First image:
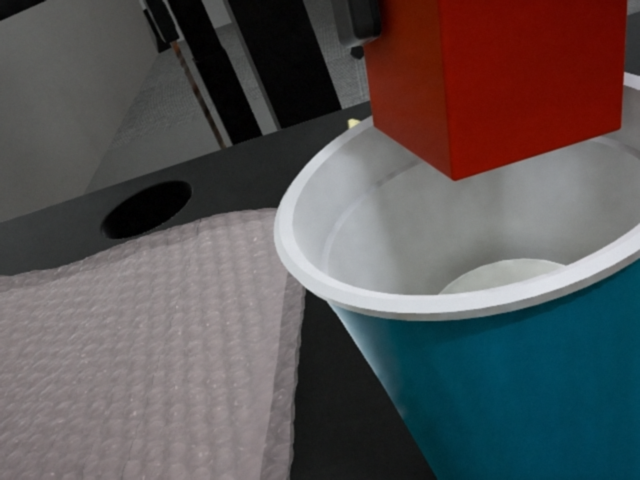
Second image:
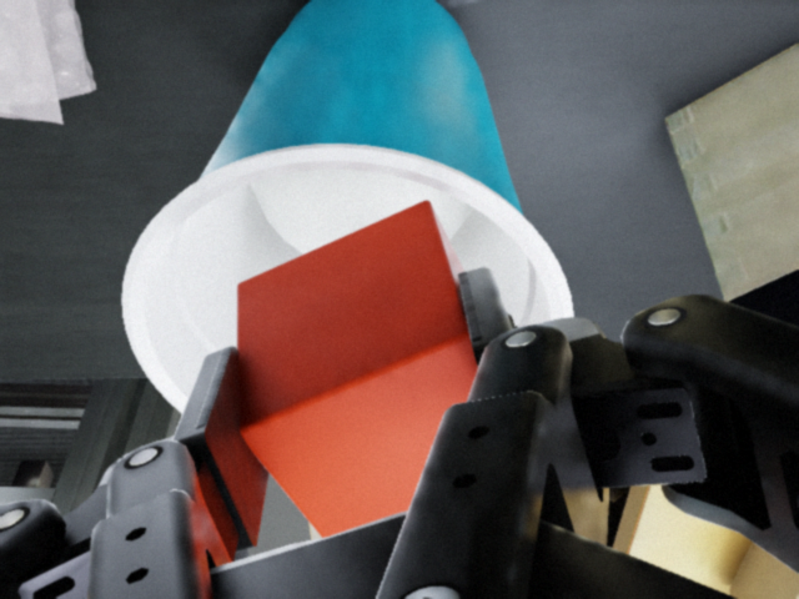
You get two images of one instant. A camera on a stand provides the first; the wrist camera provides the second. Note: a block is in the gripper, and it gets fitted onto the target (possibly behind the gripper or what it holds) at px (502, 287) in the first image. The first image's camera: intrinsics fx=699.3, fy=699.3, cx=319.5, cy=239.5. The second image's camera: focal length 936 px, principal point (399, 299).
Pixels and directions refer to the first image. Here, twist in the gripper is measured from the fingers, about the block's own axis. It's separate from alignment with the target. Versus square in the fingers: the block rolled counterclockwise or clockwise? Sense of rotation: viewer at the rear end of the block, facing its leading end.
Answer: Counterclockwise
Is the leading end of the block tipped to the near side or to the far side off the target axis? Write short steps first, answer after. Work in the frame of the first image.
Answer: If it were straight, the block would be seen about 63° from end-on
It's seen about 69° from end-on
Its rear end leans 69 - 63 = 6° to the far side, so its leading end points to the near side
Answer: Near side
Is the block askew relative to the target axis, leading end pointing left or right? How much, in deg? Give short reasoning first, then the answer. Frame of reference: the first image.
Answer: Leading end at (488, 129)
30 mm back along its center line: (482, 5)
If it were straight, that would be at (461, 13)
The difference has a component of 22.5 px right
At about 4.59 px/mm, that's 22.5 / 4.59 = 4.9 mm
Its rear end leans asin(4.9 / 30) = 9° that way, so its leading end points left
Answer: Left, 9 degrees
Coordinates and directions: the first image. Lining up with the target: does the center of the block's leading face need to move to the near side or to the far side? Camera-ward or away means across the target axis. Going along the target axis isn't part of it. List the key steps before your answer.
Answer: The first image: leading end at (488, 129), target at (502, 287)
The second image: leading end at (374, 314), target at (359, 227)
Let g be the gap along the axis, d the offset away from the first image's camera, and s the offset to the right in the first image
s ≈ 6.0 mm
In the first image it looks 39.0 mm out along the axis: 0.77 g + 0.64 d - 0.01 s = 39.0
In the second image it looks 18.5 mm out along the axis: 0.62 g - 0.79 d - 0.06 s = 18.5
Solving: g = 42.7 mm, d = 9.6 mm
Answer: Near side
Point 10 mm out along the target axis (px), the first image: (494, 259)
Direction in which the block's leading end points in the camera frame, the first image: [0.16, 0.86, 0.48]
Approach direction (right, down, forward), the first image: [0.33, 0.79, 0.52]
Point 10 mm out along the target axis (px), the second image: (356, 251)
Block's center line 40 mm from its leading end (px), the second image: (398, 447)
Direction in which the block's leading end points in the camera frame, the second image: [-0.13, -0.60, 0.79]
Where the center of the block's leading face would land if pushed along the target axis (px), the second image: (383, 198)
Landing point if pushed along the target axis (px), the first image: (518, 261)
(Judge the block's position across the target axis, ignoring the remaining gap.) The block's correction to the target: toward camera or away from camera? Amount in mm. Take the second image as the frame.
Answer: Away from camera, 9.9 mm.
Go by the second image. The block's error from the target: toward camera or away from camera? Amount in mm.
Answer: Toward camera, 9.9 mm.
